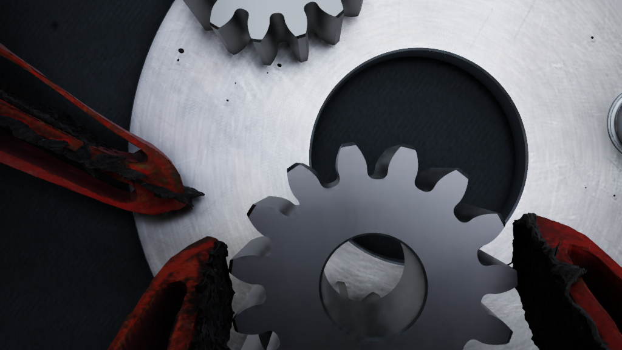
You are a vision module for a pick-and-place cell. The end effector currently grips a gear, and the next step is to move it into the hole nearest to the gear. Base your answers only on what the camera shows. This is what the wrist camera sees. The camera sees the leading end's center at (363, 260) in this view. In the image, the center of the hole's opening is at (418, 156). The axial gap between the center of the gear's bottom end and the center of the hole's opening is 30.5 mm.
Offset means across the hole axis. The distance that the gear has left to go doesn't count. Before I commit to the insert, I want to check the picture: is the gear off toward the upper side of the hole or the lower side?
It's off toward the lower side in the picture.

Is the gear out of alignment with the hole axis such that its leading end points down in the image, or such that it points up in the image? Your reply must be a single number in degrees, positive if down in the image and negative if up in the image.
-1

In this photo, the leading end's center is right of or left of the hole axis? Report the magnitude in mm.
left, 15 mm

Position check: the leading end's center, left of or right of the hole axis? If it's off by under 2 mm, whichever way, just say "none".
left

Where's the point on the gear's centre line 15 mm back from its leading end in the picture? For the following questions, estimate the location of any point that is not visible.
(368, 274)

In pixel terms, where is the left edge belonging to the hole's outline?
(310, 156)

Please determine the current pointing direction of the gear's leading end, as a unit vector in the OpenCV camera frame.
[0.03, -0.02, 1.00]

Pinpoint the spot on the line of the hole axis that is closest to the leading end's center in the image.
(445, 150)

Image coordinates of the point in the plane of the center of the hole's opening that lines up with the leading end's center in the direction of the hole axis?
(353, 243)

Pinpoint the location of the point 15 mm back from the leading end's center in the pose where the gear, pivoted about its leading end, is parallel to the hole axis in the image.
(370, 272)
